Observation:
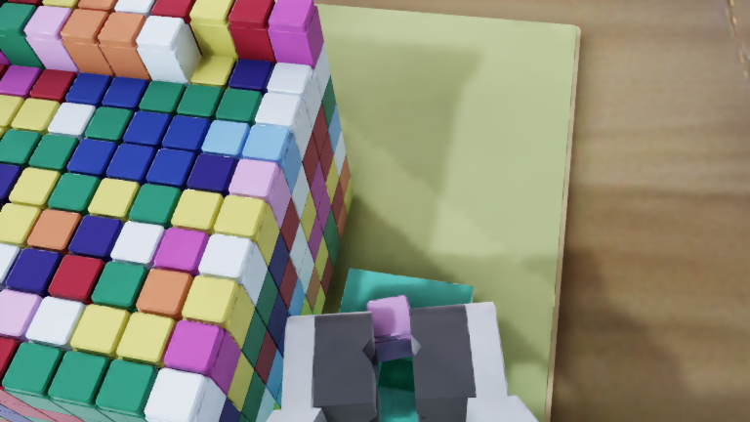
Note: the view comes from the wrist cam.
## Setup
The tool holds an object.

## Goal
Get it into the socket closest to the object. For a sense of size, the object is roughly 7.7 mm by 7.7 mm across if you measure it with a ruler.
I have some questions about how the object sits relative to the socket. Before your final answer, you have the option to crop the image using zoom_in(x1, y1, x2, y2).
zoom_in(300, 272, 450, 422)
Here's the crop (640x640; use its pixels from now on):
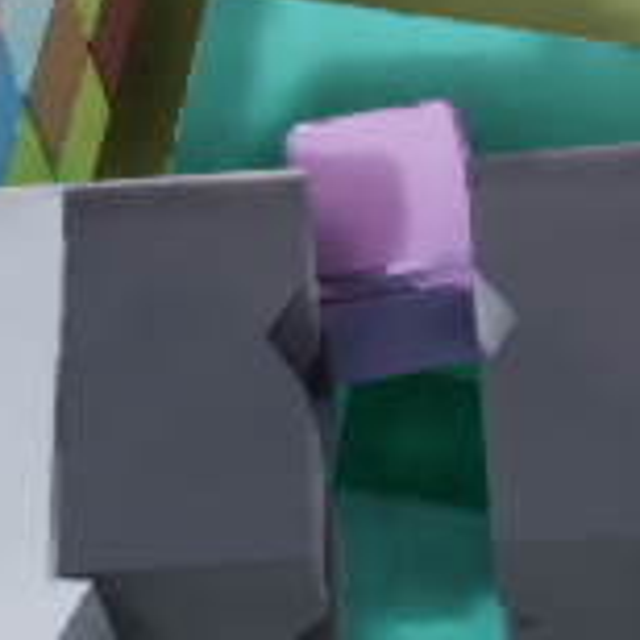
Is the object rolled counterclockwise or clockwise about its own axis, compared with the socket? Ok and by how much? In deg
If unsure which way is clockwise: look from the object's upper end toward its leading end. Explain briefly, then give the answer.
Across its leading end, its midline runs from (315, 308) to (483, 277)
Matched to the socket, that would run from (316, 279) to (483, 306)
So it's rolled about 21° counterclockwise
Answer: Counterclockwise, 21°
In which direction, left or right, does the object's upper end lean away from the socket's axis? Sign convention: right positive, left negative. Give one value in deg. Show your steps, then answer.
Leading end at (399, 293)
10 mm back along its center line: (385, 201)
If it were straight, that would be at (385, 205)
The difference has a component of 0.8 px right
At about 23.73 px/mm, that's 0.8 / 23.73 = 0.0 mm
Its upper end leans asin(0.0 / 10) = 0° that way
Answer: 0
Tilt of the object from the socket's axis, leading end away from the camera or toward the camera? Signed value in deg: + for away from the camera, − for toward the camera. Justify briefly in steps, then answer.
If it were straight, the object would be seen about 22° from end-on
It's seen about 23° from end-on
Its upper end leans 23 - 22 = 1° away from the camera, so its leading end points toward the camera
Answer: -1
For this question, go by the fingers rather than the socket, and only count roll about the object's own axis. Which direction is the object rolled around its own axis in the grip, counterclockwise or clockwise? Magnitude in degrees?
Counterclockwise, 7°
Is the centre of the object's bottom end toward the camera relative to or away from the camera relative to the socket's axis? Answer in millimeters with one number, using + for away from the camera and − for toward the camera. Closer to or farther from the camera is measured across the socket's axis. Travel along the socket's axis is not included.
3.0
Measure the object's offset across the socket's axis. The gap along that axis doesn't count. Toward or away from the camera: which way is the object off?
Away from the camera
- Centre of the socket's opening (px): (415, 409)
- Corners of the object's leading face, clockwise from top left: (302, 230), (467, 200), (500, 357), (329, 389)
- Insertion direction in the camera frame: [0.08, 0.53, 0.85]
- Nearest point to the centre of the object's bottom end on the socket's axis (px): (406, 356)
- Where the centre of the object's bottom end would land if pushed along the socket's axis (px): (408, 348)
